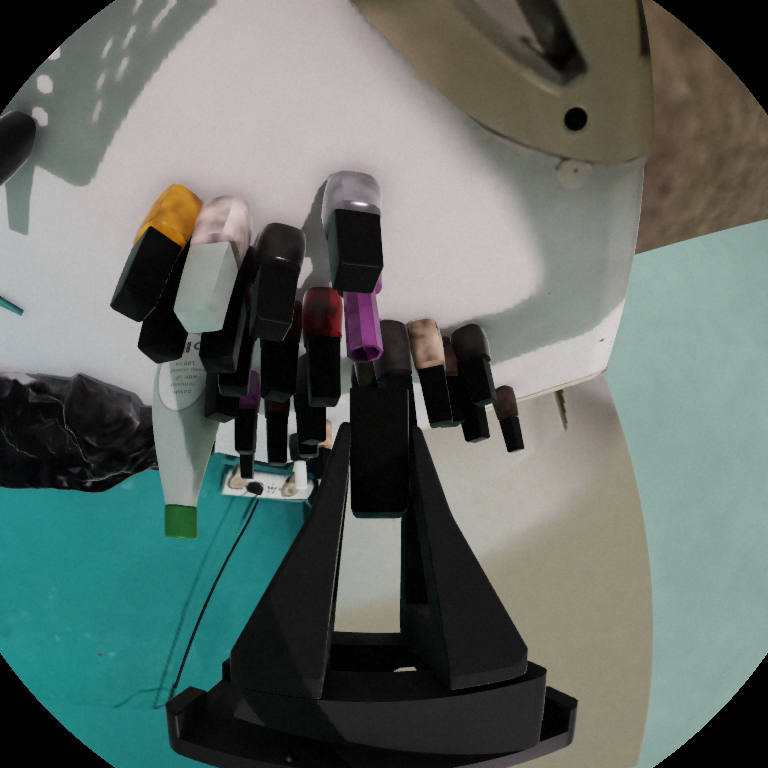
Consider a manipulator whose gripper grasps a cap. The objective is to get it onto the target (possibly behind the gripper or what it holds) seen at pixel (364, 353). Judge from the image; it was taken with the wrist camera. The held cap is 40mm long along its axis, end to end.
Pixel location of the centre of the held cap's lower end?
[378, 401]
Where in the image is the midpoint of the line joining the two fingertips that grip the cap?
[379, 430]
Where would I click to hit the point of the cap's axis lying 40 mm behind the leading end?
[379, 515]
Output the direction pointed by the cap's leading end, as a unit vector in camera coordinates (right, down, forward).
[-0.01, -0.85, 0.52]
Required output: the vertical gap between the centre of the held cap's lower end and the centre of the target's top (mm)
25.1 mm
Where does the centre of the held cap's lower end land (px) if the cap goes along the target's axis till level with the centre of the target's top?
[371, 341]
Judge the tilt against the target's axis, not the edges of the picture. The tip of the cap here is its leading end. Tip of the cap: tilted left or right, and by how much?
Right by 6°
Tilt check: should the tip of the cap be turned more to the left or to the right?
left
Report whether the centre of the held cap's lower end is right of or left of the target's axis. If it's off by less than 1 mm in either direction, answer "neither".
right
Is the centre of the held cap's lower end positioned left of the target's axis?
no
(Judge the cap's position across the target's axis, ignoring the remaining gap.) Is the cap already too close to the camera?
Yes
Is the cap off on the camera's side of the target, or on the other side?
the camera's side
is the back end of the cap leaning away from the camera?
no
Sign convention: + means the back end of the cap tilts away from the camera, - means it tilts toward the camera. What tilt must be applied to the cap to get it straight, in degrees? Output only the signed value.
+7
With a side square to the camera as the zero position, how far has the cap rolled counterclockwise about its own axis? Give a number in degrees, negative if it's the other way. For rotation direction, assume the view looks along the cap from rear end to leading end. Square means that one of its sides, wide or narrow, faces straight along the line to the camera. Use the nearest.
-2
